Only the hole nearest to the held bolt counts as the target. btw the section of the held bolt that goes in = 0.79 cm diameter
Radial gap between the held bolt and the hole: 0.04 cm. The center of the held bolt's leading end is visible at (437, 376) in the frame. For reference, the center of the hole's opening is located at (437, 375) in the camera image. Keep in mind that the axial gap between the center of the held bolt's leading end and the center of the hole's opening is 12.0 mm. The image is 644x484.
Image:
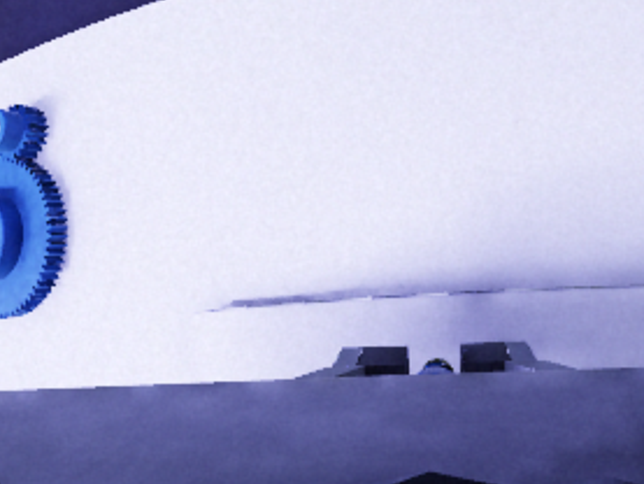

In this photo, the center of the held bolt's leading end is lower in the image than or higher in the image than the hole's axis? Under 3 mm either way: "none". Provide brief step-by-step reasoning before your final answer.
Leading end at (437, 376), hole at (437, 375)
Gap along the axis ≈ 12.0 mm
Pushed straight in, it lands at (444, 369)
Its miss has a component of 6.0 px up in the image
Scale that way ≈ 3.65 px/mm
Offset = 6.0 / 3.65 = 1.6 mm
So: none
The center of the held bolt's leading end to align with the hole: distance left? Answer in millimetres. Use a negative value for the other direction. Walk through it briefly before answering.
Leading end at (437, 376), hole at (437, 375)
Gap along the axis ≈ 12.0 mm
Pushed straight in, it lands at (444, 369)
Its miss has a component of 6.0 px right
Scale that way ≈ 3.66 px/mm
Offset = 6.0 / 3.66 = 1.6 mm
So: 1.6
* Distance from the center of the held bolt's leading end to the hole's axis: 2.3 mm
